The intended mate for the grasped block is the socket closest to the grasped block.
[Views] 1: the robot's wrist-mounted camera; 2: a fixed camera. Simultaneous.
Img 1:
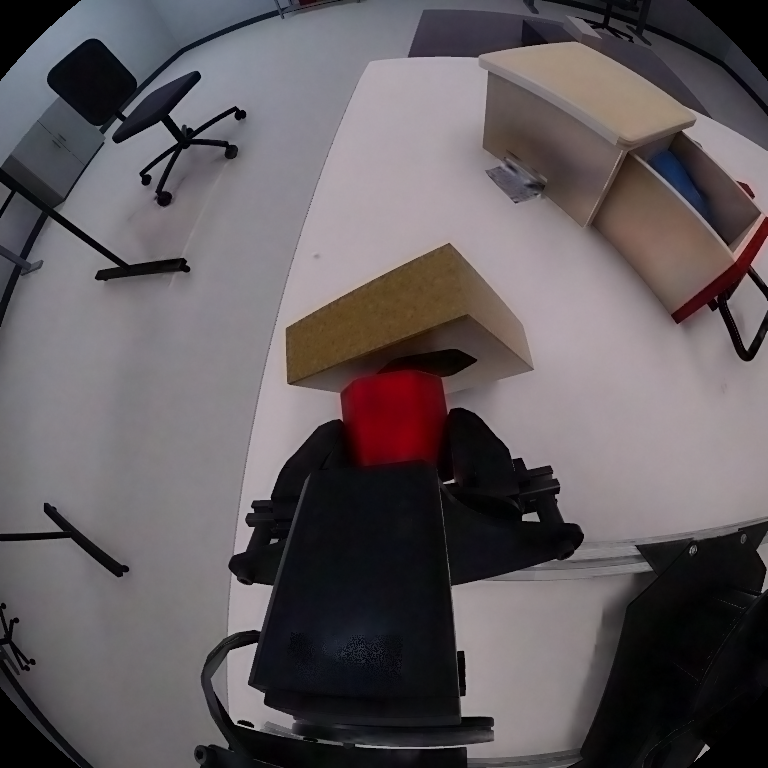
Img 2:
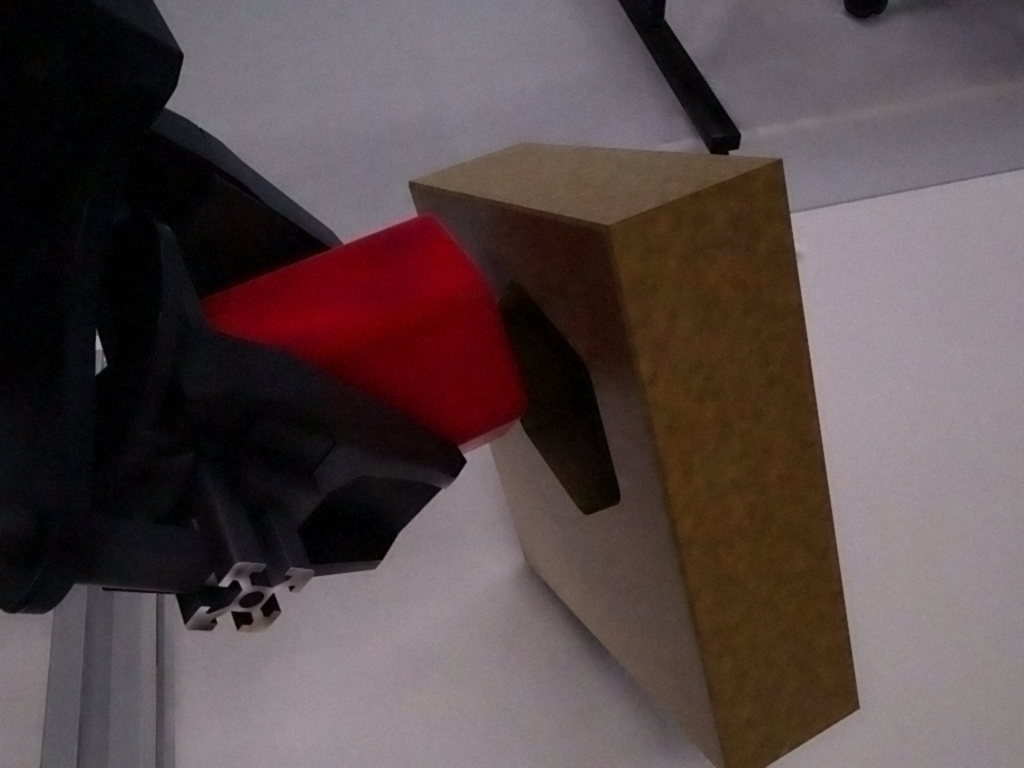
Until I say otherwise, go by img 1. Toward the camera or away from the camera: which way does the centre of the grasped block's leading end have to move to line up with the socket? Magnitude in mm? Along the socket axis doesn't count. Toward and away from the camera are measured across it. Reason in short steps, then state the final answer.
Img 1: leading end at (390, 383), socket at (426, 368)
Img 2: leading end at (474, 324), socket at (550, 402)
Let g be the gap along the axis, d the offset away from img 1's camera, and s the offset to the right in img 1
s ≈ -16.2 mm
In img 1 it looks 3.7 mm out along the axis: 0.96 g + 0.28 d + 0.02 s = 3.7
In img 2 it looks -18.1 mm across the axis (down is positive): 0.55 d + 0.83 s = -18.1
Solving: g = 6.7 mm, d = -8.5 mm
Answer: Away, 8.5 mm
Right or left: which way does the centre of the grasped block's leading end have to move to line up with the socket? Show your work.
Leading end at (390, 383), socket at (426, 368)
Gap along the axis ≈ 6.5 mm
Pushed straight in, it lands at (388, 368)
Its miss has a component of 37.9 px left
Scale that way ≈ 2.34 px/mm
Offset = 37.9 / 2.34 = 16.2 mm
Answer: Right
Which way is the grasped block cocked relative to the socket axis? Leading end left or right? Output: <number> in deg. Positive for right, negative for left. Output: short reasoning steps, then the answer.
Leading end at (390, 383)
30 mm back along its center line: (400, 456)
If it were straight, that would be at (399, 456)
The difference has a component of 0.4 px right
At about 2.52 px/mm, that's 0.4 / 2.52 = 0.2 mm
Its rear end leans asin(0.2 / 30) = 0° that way
Answer: 0
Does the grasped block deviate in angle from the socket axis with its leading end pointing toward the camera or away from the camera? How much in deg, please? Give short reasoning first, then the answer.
If it were straight, the grasped block would be seen about 75° from end-on
It's seen about 77° from end-on
Its rear end leans 77 - 75 = 2° away from the camera, so its leading end points toward the camera
Answer: Toward, 2 degrees
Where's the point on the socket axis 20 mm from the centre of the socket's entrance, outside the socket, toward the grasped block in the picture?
(433, 412)
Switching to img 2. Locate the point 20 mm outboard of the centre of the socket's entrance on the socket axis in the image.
(448, 447)
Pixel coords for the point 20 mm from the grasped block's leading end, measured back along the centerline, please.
(370, 369)
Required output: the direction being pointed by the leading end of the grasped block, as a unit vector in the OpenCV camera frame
[0.88, -0.40, 0.26]
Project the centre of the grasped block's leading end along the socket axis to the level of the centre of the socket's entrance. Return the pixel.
(506, 311)
